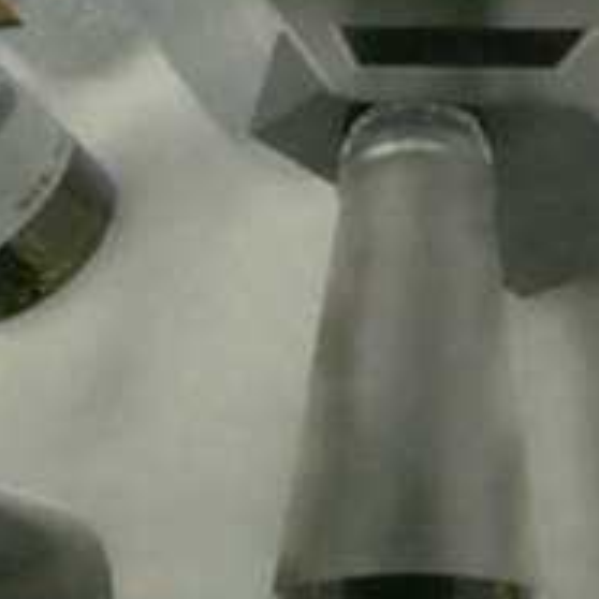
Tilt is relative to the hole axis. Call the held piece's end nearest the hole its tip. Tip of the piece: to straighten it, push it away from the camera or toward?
Toward
